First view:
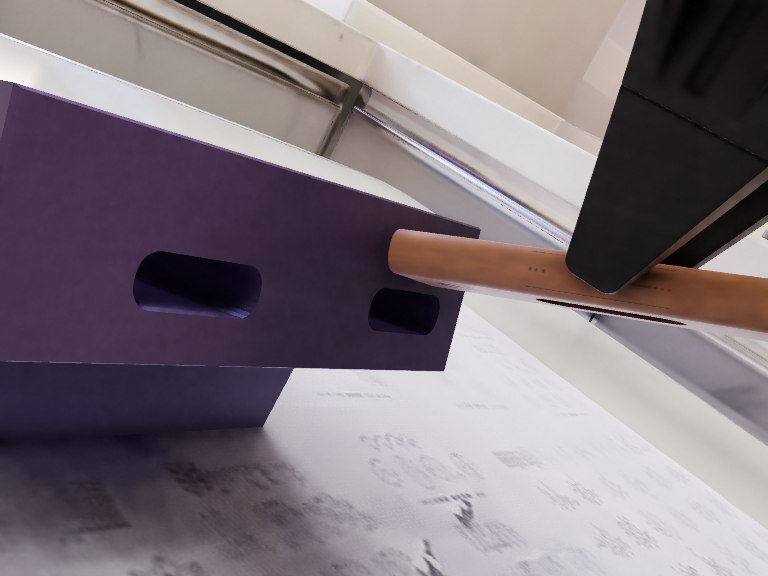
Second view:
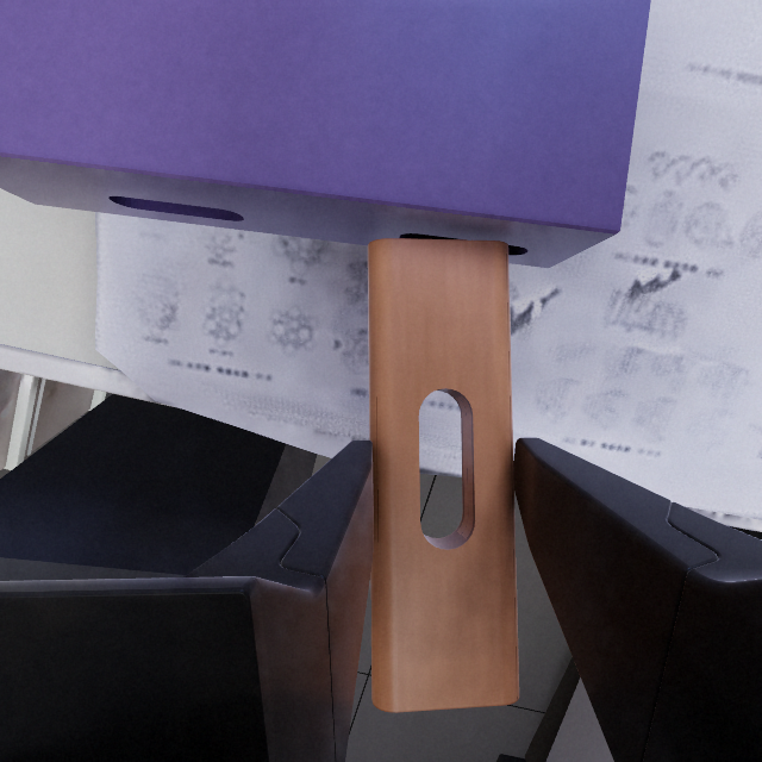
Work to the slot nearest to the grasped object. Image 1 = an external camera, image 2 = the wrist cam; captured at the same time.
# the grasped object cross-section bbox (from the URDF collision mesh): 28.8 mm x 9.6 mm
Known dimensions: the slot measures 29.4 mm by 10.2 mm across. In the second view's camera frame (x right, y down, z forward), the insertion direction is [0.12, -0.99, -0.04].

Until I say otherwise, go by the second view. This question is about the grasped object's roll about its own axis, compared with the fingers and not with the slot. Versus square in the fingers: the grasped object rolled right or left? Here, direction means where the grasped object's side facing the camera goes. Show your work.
Across its leading end, its midline runs from [368, 245] to [505, 248]
Square in the fingers, that would run from [368, 247] to [507, 246]
So it's rolled about 5° right
=> right
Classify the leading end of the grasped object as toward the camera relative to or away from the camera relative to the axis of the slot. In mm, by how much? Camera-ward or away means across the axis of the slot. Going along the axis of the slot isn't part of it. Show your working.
The second view: leading end at [438, 246], slot at [463, 244]
The first view: leading end at [417, 258], slot at [406, 312]
Let g be the gap along the axis, d the offset away from the second view's camera, and s the offset to the right in the second view
s ≈ -5.3 mm
In the second view it looks 0.8 mm out along the axis: 0.98 g + 0.22 d = 0.8
In the first view it looks -12.4 mm across the axis (down is positive): 0.97 d - 0.22 s = -12.4
Solving: g = 4.0 mm, d = -14.0 mm
=> toward, 14.0 mm
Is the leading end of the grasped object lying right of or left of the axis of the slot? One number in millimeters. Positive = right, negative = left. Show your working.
Leading end at [438, 246], slot at [463, 244]
Gap along the axis ≈ 4.0 mm
Pushed straight in, it lands at [440, 227]
Its miss has a component of 24.7 px left
Scale that way ≈ 4.65 px/mm
Offset = 24.7 / 4.65 = 5.3 mm
=> -5.3
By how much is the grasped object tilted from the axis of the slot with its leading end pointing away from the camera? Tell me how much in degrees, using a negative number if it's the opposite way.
+5
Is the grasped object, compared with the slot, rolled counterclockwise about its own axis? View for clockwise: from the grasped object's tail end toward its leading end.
no
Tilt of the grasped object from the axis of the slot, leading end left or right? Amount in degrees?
left, 8°
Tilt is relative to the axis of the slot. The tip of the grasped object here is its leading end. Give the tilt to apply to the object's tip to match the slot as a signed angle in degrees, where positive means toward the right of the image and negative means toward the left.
+8°
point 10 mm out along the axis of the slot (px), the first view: [440, 323]
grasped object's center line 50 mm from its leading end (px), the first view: [640, 292]
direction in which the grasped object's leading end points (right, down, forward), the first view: [-0.87, -0.15, 0.47]
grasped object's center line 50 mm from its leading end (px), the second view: [442, 493]
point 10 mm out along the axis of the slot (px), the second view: [457, 288]
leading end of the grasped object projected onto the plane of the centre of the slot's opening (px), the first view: [403, 255]
